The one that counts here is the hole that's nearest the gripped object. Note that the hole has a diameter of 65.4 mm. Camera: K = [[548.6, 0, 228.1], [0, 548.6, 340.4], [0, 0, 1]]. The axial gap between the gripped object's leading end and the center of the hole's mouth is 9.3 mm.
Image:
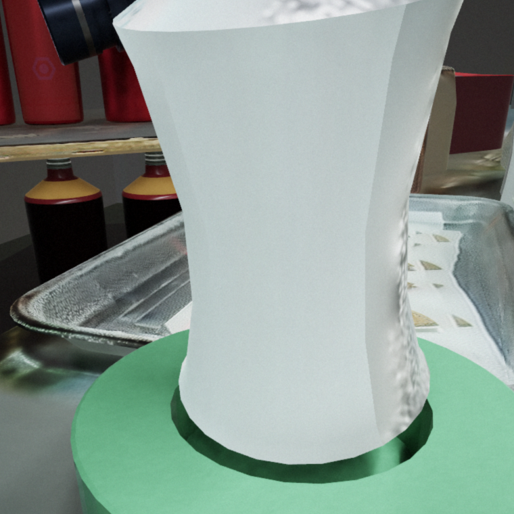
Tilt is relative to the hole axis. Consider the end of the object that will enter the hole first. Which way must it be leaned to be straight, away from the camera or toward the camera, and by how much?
Toward the camera, 13°
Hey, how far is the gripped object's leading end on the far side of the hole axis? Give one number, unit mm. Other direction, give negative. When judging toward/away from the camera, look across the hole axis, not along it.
0.1
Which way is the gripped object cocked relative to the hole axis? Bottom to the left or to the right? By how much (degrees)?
4° right
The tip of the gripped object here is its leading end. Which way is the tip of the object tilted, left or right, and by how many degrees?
Right, 4 degrees
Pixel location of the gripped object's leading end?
(300, 367)
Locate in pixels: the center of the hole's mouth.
(298, 399)
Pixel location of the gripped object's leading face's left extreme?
(180, 367)
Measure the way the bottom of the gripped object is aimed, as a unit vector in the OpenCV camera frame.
[0.11, 0.79, 0.61]
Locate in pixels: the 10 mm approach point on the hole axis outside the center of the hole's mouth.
(299, 364)
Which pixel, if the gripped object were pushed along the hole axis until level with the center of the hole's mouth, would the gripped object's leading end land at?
(298, 399)
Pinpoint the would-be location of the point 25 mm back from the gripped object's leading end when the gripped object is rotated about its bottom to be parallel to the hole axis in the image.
(304, 271)
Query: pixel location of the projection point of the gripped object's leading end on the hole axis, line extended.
(299, 367)
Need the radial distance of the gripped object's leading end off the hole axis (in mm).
0.2
